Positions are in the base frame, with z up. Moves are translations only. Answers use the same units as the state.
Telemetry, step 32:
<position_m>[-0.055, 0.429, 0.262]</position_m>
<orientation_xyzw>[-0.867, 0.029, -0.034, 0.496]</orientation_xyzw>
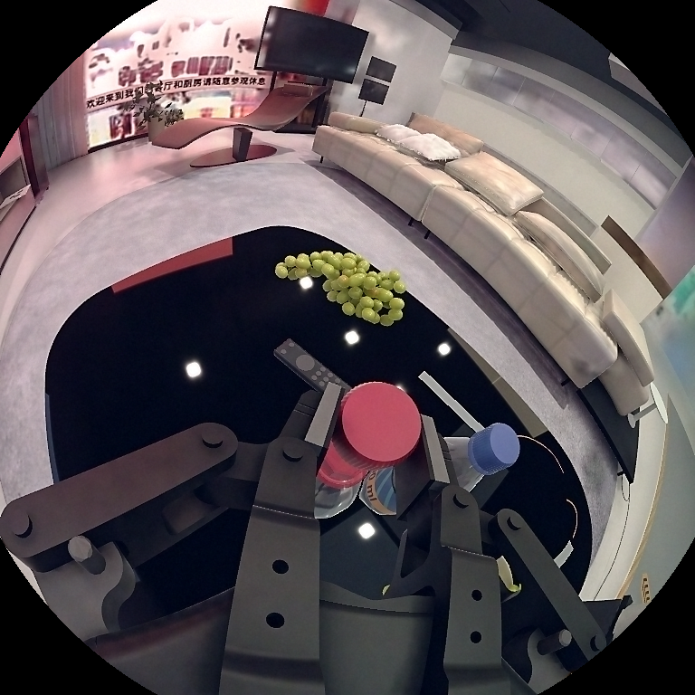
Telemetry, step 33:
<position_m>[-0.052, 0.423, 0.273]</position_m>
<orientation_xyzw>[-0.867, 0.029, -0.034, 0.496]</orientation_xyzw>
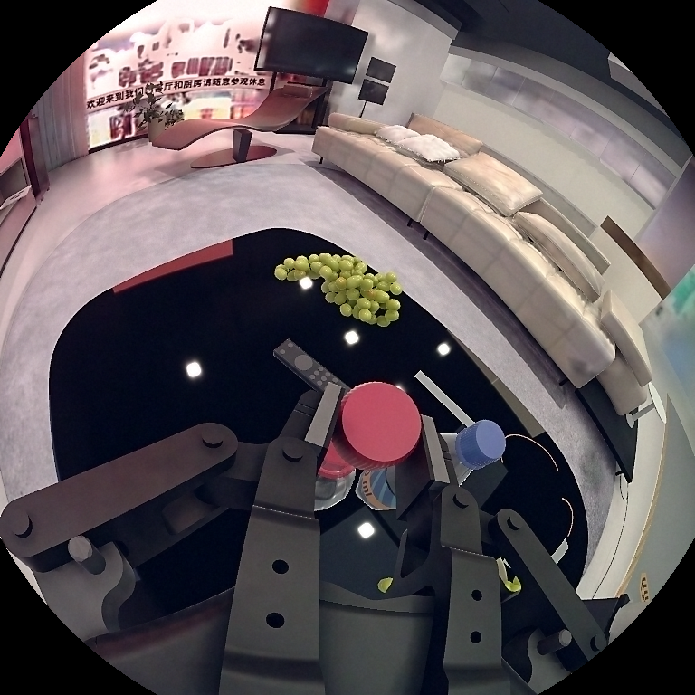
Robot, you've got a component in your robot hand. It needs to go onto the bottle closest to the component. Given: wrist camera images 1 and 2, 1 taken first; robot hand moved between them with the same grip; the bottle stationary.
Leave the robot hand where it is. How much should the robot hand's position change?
[0.000, 0.000, 0.000]
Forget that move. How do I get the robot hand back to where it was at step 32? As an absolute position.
[-0.055, 0.429, 0.262]
